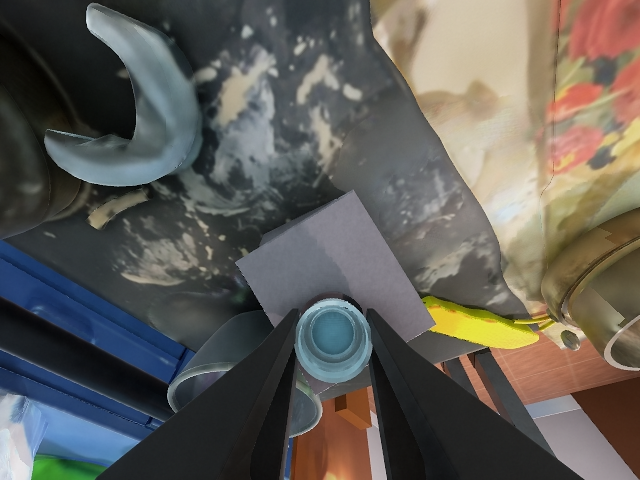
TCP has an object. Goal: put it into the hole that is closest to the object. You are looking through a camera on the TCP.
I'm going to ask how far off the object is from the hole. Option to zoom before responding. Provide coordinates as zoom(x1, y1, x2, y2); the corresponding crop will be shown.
zoom(250, 270, 380, 400)
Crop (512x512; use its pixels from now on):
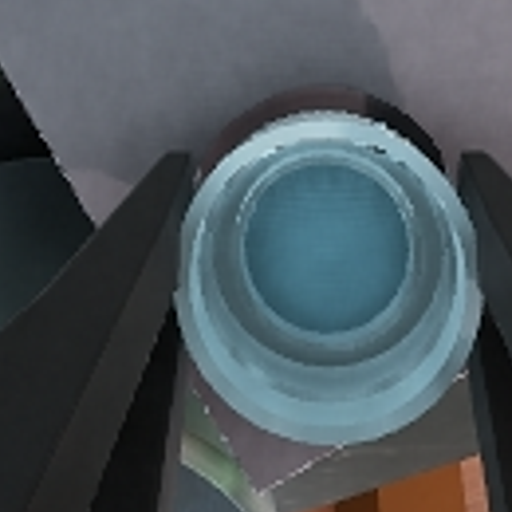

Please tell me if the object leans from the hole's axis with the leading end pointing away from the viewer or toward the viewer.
away

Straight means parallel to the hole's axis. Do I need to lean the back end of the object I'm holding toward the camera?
No.

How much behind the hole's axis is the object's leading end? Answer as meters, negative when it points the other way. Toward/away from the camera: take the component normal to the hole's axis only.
0.0002
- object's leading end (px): (326, 240)
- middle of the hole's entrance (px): (323, 222)
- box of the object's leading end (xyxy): [200, 110, 453, 374]
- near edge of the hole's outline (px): (318, 86)
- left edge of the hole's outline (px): (188, 224)
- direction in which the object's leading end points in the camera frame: [0.05, 0.14, 0.99]
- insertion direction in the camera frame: [0.04, 0.00, 1.00]
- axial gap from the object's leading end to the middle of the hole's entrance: 0.0054 m
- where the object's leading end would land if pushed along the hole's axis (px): (325, 223)
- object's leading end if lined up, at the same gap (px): (324, 238)
